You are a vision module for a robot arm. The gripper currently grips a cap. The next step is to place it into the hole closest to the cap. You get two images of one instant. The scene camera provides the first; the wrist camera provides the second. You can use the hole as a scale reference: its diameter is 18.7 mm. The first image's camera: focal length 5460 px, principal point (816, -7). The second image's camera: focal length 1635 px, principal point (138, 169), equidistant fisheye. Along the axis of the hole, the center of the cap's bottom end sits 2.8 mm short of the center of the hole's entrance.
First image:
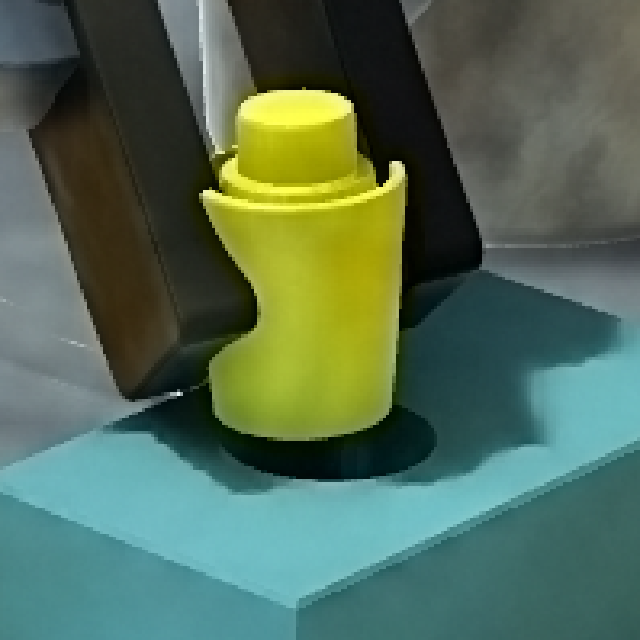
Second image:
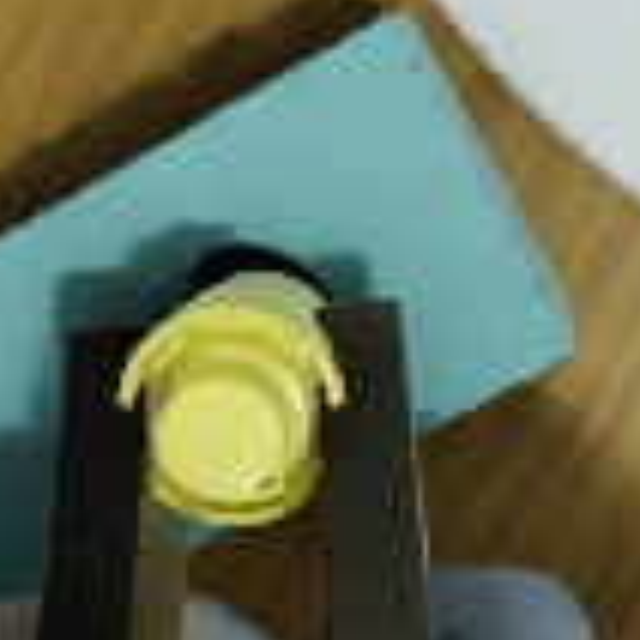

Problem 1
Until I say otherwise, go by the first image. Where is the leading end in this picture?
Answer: (303, 407)
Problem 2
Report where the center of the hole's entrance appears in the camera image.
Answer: (327, 436)
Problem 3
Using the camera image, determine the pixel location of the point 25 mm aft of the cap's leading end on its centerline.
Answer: (296, 131)
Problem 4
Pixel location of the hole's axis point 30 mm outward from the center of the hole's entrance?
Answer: (338, 109)
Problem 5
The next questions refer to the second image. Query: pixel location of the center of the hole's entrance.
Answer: (244, 342)
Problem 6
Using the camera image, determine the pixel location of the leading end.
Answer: (263, 352)
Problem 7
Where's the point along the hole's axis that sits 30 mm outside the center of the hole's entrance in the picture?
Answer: (176, 418)
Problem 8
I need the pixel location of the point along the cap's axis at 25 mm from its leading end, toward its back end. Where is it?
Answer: (223, 431)
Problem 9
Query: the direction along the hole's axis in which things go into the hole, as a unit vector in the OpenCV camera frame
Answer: [0.23, -0.09, 0.97]
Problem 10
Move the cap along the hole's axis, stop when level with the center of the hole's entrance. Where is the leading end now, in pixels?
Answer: (267, 346)
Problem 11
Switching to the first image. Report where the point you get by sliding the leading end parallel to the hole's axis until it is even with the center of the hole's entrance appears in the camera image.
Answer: (302, 437)
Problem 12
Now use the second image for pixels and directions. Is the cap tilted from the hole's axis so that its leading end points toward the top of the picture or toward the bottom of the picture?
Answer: up
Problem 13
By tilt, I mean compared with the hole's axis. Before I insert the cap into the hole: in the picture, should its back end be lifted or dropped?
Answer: Lifted
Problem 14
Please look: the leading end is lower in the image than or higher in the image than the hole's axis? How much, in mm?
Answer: 0 mm
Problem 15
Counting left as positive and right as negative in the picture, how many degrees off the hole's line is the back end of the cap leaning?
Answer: -2°
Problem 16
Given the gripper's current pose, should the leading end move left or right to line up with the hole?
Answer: left
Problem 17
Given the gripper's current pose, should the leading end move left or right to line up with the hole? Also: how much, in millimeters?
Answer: left, 2 mm
